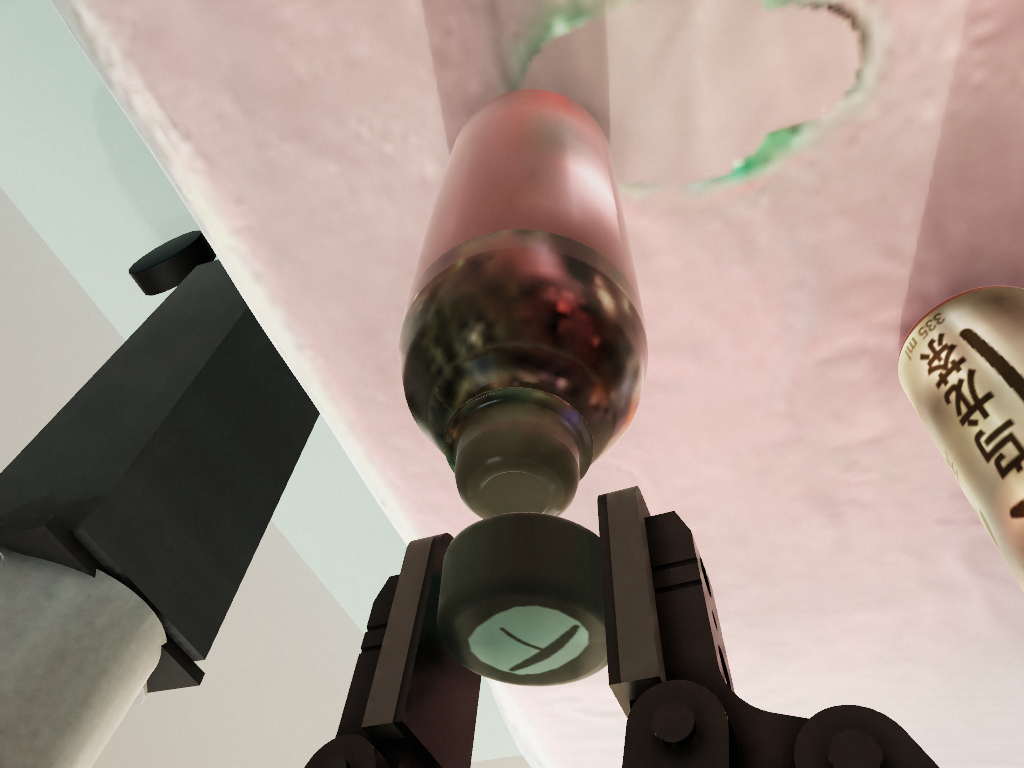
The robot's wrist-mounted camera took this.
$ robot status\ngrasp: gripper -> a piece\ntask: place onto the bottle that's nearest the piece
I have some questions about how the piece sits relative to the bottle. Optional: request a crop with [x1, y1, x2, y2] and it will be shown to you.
[290, 358, 700, 768]
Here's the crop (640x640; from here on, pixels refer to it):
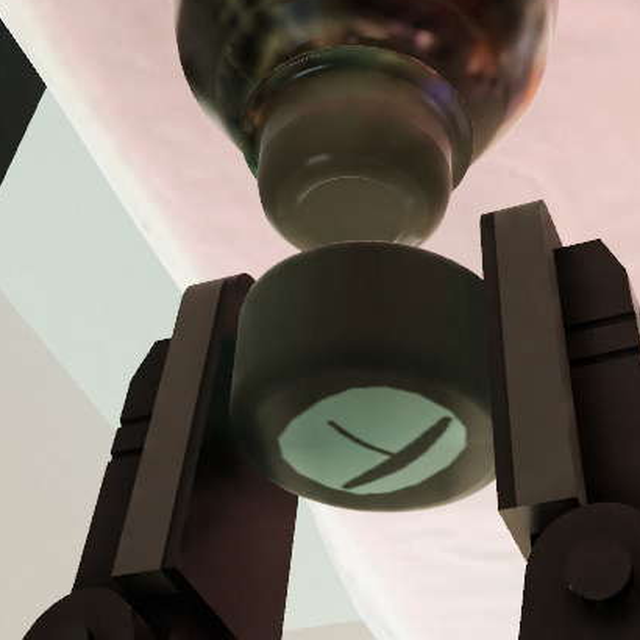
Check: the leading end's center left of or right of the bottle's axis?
right
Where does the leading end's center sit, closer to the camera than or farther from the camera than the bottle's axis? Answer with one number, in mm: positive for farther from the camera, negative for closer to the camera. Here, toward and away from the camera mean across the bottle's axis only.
-6
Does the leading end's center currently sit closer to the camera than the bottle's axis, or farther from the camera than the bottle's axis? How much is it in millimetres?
6 mm closer
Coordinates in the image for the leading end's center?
(375, 321)
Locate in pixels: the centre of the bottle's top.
(351, 216)
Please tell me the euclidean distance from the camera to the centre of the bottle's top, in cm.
14.8 cm
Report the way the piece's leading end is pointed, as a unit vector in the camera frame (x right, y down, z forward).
[0.06, -0.60, 0.80]
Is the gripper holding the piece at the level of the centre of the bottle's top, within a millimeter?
no
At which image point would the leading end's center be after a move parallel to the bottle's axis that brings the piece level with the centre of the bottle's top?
(384, 182)
